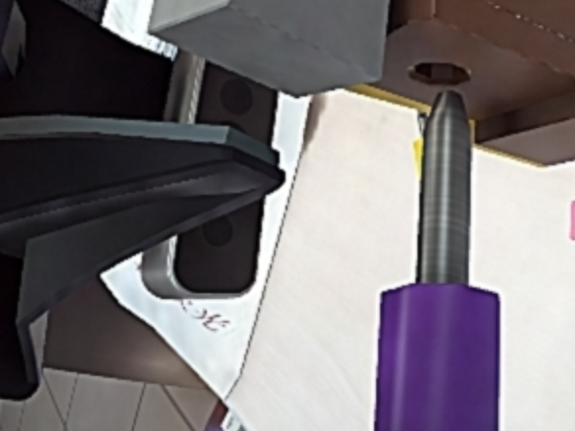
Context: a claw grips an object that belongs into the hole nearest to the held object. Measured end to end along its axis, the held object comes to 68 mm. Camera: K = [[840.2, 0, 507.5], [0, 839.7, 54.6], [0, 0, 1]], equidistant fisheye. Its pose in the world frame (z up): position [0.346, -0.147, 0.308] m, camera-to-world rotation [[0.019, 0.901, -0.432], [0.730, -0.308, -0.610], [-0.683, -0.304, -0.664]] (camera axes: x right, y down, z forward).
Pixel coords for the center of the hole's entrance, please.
[438, 73]
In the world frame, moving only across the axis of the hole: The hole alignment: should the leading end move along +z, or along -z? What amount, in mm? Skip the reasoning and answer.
2.3 mm +z
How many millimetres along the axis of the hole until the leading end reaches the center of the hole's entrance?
2.6 mm
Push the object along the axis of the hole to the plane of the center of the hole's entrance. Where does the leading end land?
[450, 78]
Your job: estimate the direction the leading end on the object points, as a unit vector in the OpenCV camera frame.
[0.00, -0.85, 0.52]
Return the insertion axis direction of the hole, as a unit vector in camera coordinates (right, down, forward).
[0.03, -0.92, 0.38]
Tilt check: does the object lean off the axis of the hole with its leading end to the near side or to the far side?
far side
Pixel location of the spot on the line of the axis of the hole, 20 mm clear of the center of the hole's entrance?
[430, 210]
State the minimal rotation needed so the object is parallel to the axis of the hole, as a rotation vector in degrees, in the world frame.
[0, 5, -7]
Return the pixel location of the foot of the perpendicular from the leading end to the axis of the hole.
[437, 90]
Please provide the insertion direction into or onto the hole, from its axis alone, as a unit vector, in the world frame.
[-1.00, 0.07, 0.00]
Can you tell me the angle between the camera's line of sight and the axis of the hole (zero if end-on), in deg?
69
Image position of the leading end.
[449, 95]
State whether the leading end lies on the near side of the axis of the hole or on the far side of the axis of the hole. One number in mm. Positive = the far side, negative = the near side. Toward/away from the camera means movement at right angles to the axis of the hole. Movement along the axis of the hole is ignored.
1.6
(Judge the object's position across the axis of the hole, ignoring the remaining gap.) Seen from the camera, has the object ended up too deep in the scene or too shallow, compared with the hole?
Too deep
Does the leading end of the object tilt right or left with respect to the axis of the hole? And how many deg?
1 degree left
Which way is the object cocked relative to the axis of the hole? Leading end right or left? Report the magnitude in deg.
1 degree left
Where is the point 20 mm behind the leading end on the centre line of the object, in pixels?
[444, 226]
